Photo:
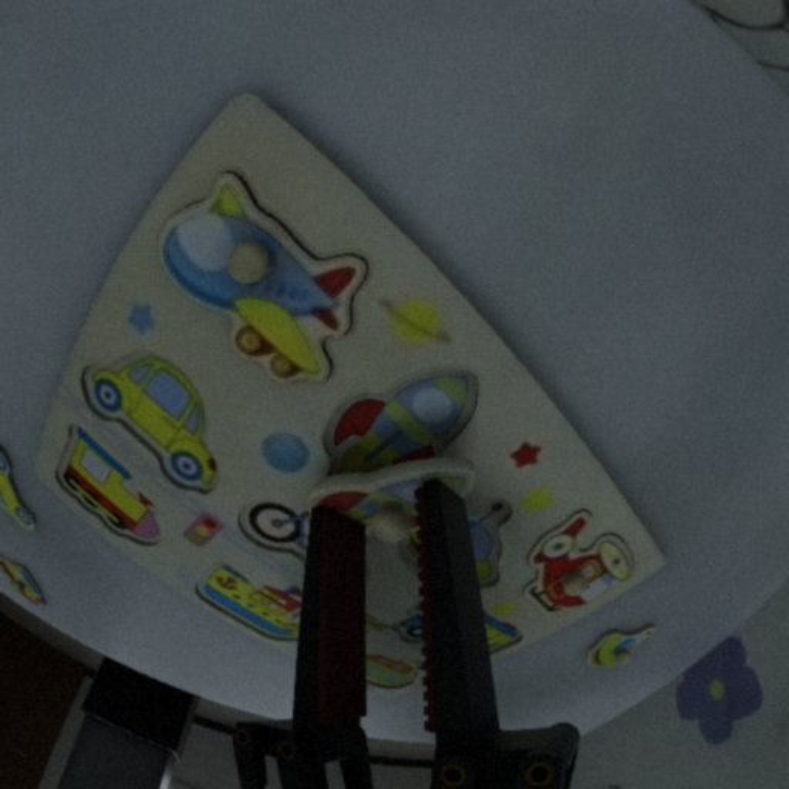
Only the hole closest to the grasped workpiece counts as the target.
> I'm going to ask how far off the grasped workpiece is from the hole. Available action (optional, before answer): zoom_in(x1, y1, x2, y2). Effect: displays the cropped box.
zoom_in(220, 240, 590, 610)
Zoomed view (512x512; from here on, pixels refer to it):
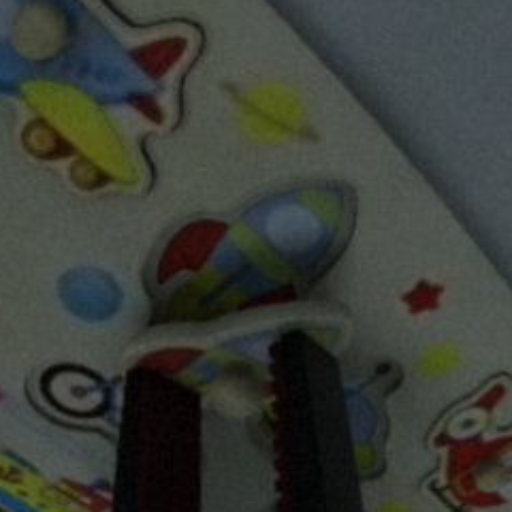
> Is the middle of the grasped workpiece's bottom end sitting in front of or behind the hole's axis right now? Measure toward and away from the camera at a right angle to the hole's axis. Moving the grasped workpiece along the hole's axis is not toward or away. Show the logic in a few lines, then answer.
Leading end at (228, 355), hole at (245, 273)
Gap along the axis ≈ 20.0 mm
Pushed straight in, it lands at (231, 309)
Its miss has a component of 36.2 px away from the viewer
Scale that way ≈ 3.03 px/mm
Offset = 36.2 / 3.03 = 11.9 mm
Answer: behind
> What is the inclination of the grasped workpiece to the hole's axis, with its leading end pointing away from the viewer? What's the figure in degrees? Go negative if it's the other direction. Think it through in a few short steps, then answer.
Leading end at (228, 355)
10 mm back along its center line: (228, 392)
If it were straight, that would be at (227, 383)
The difference has a component of 12.4 px away from the viewer
At about 2.98 px/mm, that's 12.4 / 2.98 = 4.2 mm
Its tail end leans asin(4.2 / 10) = 25° that way, so its leading end points toward the viewer
Answer: -25
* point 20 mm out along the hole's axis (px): (244, 318)
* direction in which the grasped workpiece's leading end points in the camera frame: [0.00, -0.78, 0.63]
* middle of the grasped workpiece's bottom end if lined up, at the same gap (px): (244, 318)
